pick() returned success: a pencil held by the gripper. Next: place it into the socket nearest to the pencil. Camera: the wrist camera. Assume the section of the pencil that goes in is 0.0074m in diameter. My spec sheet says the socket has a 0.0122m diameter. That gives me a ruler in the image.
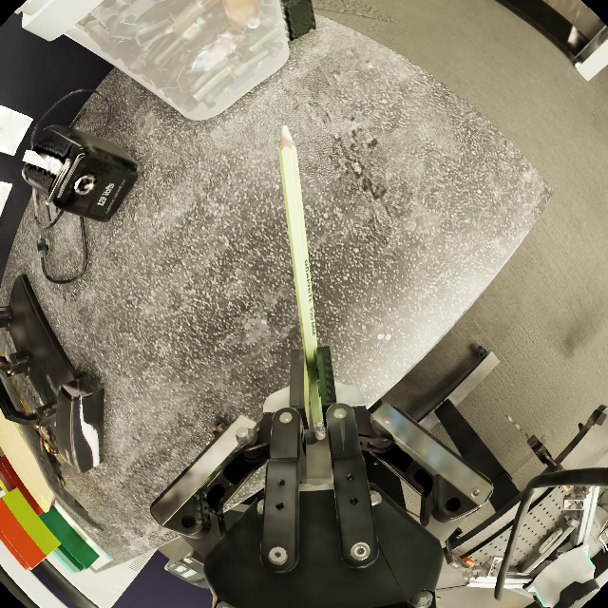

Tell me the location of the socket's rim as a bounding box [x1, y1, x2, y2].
[301, 431, 318, 444]

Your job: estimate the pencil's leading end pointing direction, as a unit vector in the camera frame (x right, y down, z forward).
[0.10, 0.90, 0.43]

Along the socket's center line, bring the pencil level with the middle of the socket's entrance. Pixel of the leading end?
(321, 438)

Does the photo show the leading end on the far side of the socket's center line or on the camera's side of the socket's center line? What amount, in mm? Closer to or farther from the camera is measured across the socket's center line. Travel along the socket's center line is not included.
camera's side, 2.7 mm

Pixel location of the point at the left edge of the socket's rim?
(302, 440)

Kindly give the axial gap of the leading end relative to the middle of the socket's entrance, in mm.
3.1 mm

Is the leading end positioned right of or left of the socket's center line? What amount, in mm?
right, 7.2 mm

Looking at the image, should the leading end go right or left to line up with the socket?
left

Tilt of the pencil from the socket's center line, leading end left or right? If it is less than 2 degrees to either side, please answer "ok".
left

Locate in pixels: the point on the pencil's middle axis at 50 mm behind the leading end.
(314, 384)

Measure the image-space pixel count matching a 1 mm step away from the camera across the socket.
1.1

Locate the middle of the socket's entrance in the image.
(310, 438)

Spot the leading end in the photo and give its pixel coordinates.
(320, 436)
